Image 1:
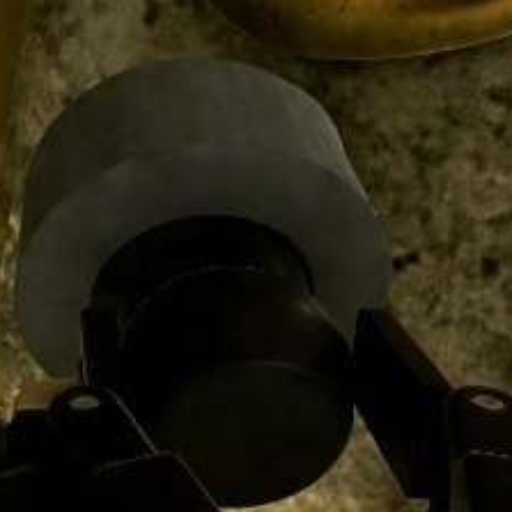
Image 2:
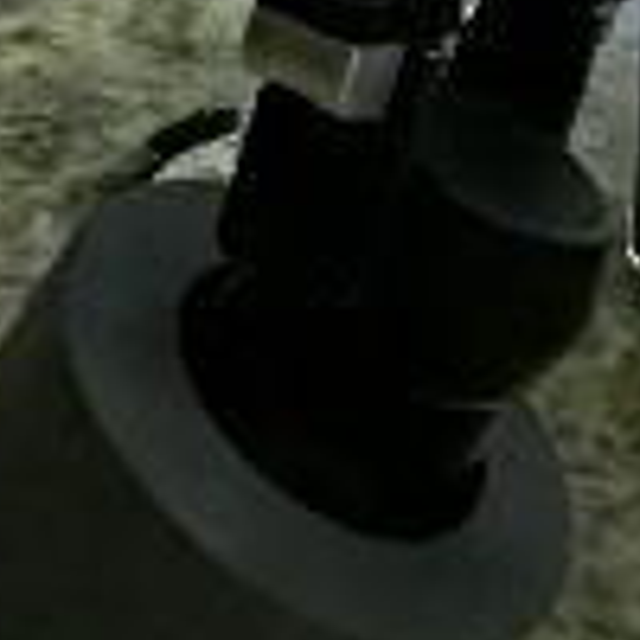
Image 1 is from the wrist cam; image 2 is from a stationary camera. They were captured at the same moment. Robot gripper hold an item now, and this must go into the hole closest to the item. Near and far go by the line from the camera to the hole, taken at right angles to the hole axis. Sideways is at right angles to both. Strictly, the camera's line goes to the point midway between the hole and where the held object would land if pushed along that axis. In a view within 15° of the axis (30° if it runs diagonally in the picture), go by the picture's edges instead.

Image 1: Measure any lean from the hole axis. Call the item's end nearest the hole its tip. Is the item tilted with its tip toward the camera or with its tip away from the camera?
It's tilted 6.4° with its tip away from the camera.
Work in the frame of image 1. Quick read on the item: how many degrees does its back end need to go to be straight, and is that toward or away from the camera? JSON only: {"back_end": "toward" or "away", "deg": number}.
{"back_end": "away", "deg": 6.4}
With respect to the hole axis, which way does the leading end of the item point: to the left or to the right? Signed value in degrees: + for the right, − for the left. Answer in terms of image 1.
-1.4
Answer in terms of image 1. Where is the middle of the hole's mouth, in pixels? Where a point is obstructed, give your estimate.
(201, 305)
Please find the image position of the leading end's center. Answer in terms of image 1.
(212, 312)
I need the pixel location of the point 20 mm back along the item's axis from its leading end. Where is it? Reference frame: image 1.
(226, 365)
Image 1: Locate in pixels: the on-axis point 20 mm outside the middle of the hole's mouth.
(212, 364)
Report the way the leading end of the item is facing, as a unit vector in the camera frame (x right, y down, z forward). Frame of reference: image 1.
[-0.02, -0.50, 0.86]
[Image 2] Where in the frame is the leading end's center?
(353, 368)
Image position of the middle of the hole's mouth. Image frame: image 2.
(337, 392)
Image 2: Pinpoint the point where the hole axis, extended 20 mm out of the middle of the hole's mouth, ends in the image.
(411, 305)
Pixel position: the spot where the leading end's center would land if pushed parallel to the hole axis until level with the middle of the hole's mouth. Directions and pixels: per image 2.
(340, 383)
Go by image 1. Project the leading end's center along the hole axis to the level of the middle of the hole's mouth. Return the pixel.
(210, 302)
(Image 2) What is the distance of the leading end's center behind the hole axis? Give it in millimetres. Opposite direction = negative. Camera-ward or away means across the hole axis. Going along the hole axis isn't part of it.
+2.5
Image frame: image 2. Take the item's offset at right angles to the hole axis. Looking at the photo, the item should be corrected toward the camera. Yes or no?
Yes
